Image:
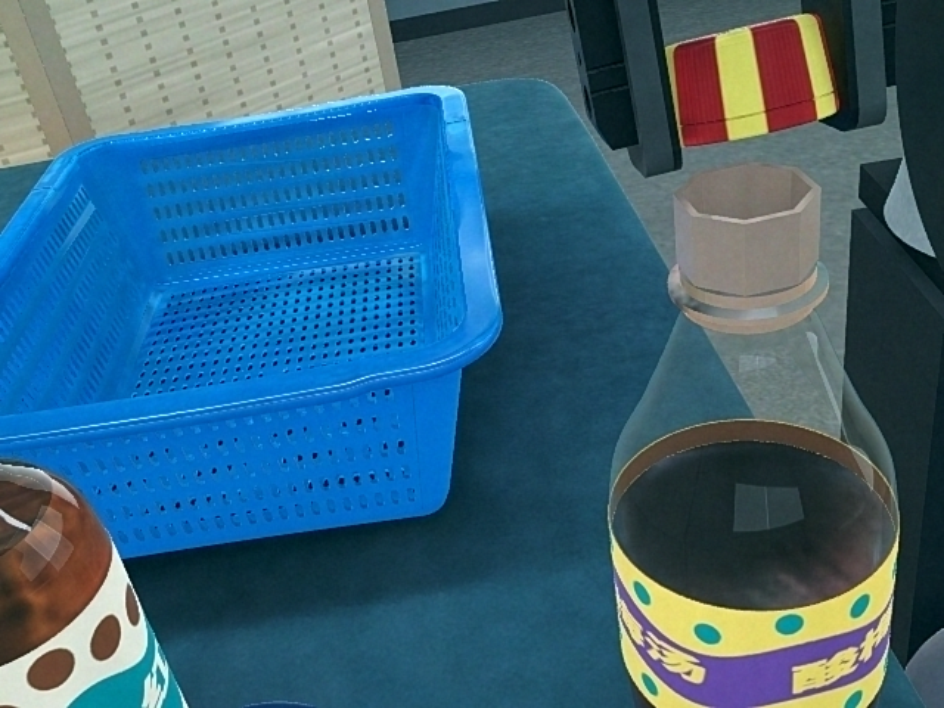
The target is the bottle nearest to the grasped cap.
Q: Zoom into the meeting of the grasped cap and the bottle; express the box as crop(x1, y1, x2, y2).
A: crop(550, 0, 900, 350)
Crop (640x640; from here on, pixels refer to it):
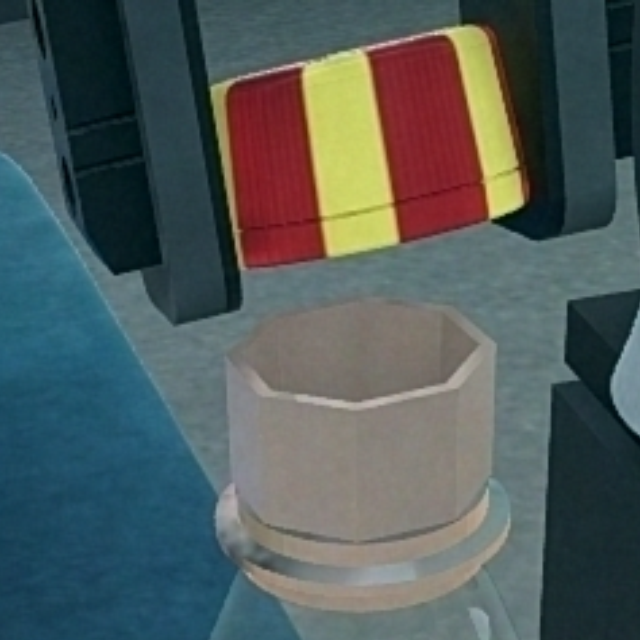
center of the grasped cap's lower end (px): (368, 233)
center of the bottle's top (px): (358, 349)
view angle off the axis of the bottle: 64 deg
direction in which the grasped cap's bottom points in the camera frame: [0.23, 0.94, 0.25]
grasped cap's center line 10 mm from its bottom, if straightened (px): (367, 138)
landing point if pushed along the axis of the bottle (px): (368, 304)
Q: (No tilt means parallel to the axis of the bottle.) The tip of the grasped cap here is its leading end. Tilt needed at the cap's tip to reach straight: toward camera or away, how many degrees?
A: Away, 16°
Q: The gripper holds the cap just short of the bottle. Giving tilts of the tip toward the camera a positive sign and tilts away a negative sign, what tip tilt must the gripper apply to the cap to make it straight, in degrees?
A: -16°
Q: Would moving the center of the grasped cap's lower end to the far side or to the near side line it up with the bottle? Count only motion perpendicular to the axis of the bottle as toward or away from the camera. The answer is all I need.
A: near side
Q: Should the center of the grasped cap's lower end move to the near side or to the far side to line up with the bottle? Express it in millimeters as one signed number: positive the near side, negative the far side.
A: 10.7
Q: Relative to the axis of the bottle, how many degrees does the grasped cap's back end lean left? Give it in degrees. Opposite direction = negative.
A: 8
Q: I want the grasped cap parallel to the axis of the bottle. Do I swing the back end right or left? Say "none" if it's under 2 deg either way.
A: right
